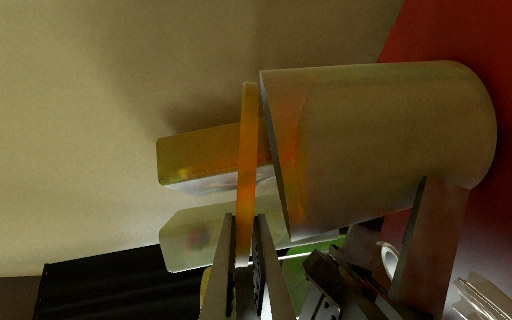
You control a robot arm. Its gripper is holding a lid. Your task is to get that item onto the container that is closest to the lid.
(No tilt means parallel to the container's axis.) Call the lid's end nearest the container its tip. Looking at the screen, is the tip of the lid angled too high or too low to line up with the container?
Too low
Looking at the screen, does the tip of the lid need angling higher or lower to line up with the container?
Higher
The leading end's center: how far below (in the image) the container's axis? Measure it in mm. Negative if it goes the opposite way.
9.2
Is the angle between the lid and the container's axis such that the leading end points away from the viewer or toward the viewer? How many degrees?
Away, 7°
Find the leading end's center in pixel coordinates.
(250,175)
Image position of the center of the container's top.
(274,158)
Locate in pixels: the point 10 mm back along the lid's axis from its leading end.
(237,174)
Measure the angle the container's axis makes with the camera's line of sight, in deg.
87°
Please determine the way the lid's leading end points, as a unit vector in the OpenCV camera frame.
[1.00, 0.05, 0.07]
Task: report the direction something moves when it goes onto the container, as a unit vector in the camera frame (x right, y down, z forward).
[0.98, -0.19, -0.03]
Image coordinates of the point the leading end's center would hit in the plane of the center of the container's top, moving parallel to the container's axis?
(276,170)
